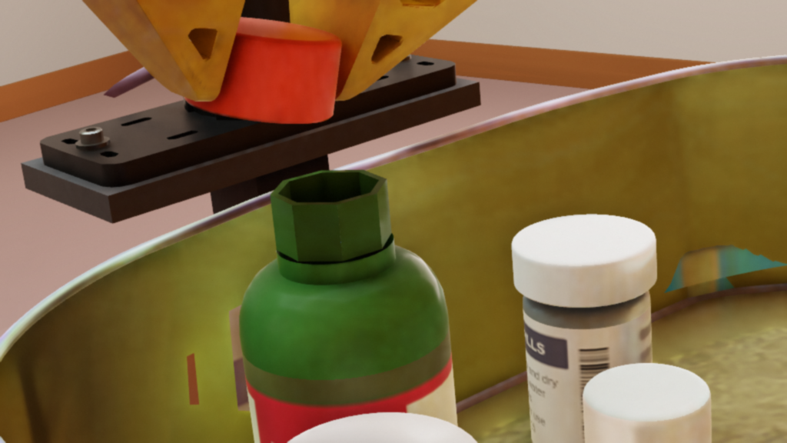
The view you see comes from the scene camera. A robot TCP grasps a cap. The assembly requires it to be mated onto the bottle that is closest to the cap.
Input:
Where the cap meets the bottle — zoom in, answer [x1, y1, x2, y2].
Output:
[10, 0, 420, 410]
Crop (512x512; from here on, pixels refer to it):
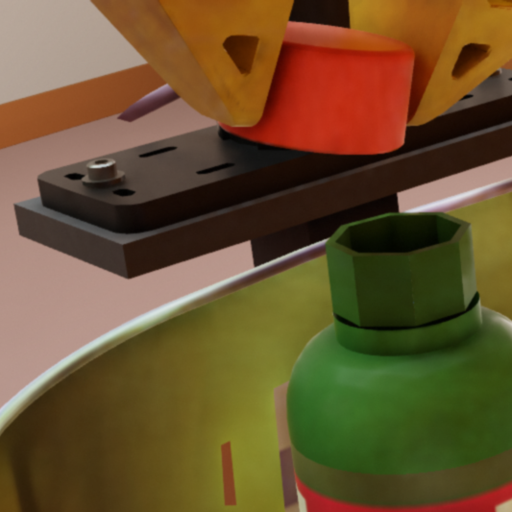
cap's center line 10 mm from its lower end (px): x=318, y=66
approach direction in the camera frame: [0.09, 0.94, 0.33]
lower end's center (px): x=311, y=134
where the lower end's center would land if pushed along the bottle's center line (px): x=324, y=242
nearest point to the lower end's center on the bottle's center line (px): x=386, y=125
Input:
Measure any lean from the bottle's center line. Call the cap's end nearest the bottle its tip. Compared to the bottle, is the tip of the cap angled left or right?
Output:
Left.
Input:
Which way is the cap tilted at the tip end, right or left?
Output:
Left
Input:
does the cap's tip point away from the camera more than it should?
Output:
no
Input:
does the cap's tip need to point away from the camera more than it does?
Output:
yes
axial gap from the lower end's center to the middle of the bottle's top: 0.0167 m
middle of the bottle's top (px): x=398, y=232
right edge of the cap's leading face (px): x=403, y=144
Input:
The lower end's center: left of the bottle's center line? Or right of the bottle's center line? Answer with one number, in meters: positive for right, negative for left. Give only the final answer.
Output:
-0.0112
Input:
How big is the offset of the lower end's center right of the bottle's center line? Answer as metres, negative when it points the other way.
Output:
-0.0112
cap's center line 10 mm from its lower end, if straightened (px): x=302, y=67
